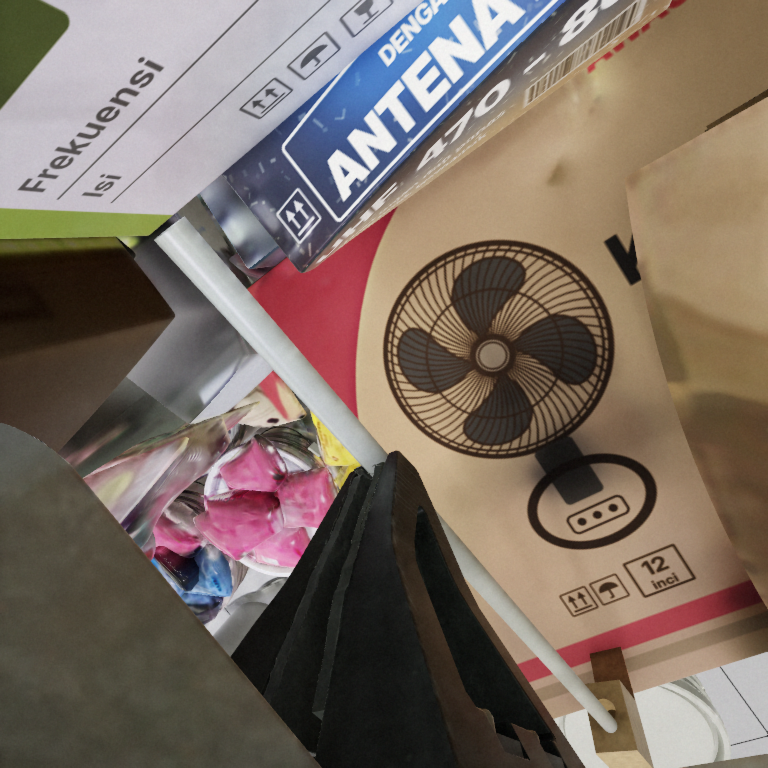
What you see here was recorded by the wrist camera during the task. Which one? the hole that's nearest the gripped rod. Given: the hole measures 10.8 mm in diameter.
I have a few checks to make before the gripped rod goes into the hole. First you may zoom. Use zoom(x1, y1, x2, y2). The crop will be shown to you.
zoom(560, 660, 660, 760)
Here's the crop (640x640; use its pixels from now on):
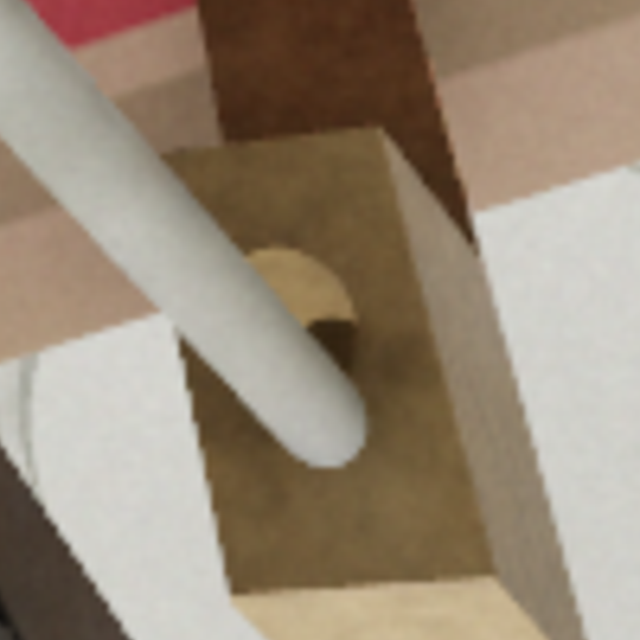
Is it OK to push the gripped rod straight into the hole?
Not yet. Tilt the gripped rod's rear end 3 deg up in the image, pivoting on its leading end. Move the gripped rod 6.9 mm up in the image. Then slide it straight in.
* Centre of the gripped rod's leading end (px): [317, 412]
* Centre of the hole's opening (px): [287, 322]
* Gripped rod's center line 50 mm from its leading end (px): [121, 191]
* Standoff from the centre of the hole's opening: 1.4 mm
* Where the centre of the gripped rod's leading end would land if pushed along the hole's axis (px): [323, 419]
